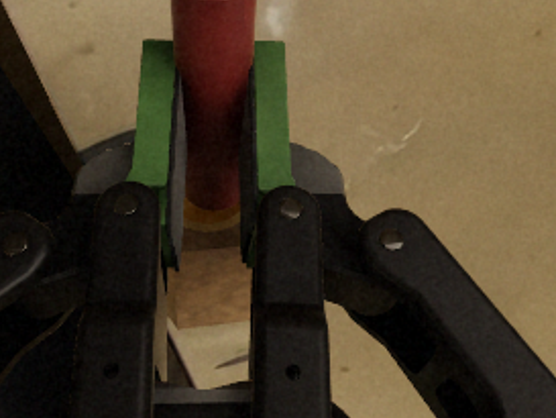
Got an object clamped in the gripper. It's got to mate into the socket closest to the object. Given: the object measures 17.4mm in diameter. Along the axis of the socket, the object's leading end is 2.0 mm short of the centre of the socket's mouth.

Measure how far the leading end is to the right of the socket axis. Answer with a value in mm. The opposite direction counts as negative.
+1.6
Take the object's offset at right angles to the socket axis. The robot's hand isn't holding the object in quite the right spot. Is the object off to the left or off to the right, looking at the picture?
It's off to the right.
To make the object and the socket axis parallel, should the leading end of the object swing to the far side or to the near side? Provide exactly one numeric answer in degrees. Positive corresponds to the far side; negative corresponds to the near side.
+2.9
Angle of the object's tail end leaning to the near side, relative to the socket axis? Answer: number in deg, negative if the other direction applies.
-2.9
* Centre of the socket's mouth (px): (208, 190)
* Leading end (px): (214, 186)
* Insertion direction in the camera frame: [-0.07, 0.67, 0.74]
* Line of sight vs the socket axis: 36.4°
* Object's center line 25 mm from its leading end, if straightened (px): (215, 124)
